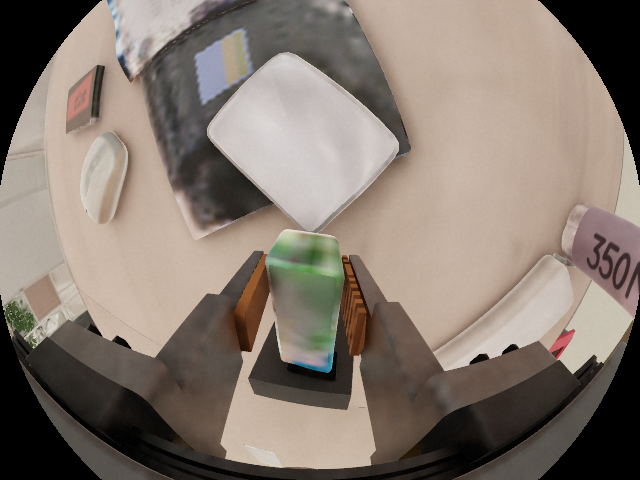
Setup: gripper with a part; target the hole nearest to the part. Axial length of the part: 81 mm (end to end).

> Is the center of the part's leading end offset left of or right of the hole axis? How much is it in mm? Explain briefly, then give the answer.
Leading end at [308, 353], hole at [313, 363]
Gap along the axis ≈ 10.9 mm
Pushed straight in, it lands at [308, 363]
Its miss has a component of 4.9 px left
Scale that way ≈ 1.56 px/mm
Offset = 4.9 / 1.56 = 3.1 mm
=> left, 3.1 mm
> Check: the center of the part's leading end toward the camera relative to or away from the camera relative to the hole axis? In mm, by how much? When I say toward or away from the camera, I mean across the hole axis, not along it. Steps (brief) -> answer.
Leading end at [308, 353], hole at [313, 363]
Gap along the axis ≈ 10.9 mm
Pushed straight in, it lands at [308, 363]
Its miss has a component of 0.4 px toward the camera
Scale that way ≈ 1.2 px/mm
Offset = 0.4 / 1.2 = 0.3 mm
=> toward, 0.3 mm
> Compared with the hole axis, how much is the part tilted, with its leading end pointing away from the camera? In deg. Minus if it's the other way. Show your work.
Leading end at [308, 353]
50 mm back along its center line: [307, 301]
If it were straight, that would be at [307, 288]
The difference has a component of 12.0 px toward the camera
At about 1.29 px/mm, that's 12.0 / 1.29 = 9.3 mm
Its tail end leans asin(9.3 / 50) = 11° that way, so its leading end points away from the camera
=> 11
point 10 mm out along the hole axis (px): [313, 354]
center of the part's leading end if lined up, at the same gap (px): [313, 353]
